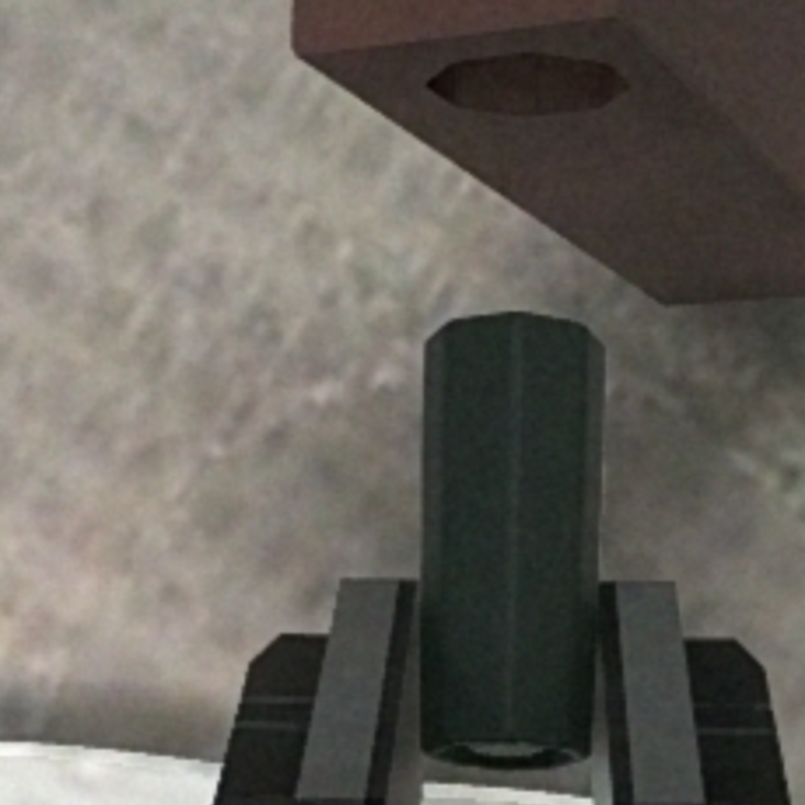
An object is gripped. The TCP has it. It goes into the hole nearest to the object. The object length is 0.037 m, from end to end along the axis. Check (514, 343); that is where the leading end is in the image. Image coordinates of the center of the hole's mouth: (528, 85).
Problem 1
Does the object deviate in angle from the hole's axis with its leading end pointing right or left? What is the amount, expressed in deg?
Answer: 0°

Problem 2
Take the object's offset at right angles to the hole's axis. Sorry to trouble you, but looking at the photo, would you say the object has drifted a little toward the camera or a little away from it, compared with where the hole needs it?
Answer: away

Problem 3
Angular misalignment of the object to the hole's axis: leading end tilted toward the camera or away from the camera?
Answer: Away

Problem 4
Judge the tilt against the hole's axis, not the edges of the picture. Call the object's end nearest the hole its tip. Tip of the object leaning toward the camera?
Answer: No
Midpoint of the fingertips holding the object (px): (505, 715)
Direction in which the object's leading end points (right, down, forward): [0.03, -0.95, 0.30]
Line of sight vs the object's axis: 69°
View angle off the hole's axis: 72°
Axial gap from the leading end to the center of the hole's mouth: 19.3 mm
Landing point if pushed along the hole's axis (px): (517, 129)
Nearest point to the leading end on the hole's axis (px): (525, 312)
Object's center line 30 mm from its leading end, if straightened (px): (510, 686)
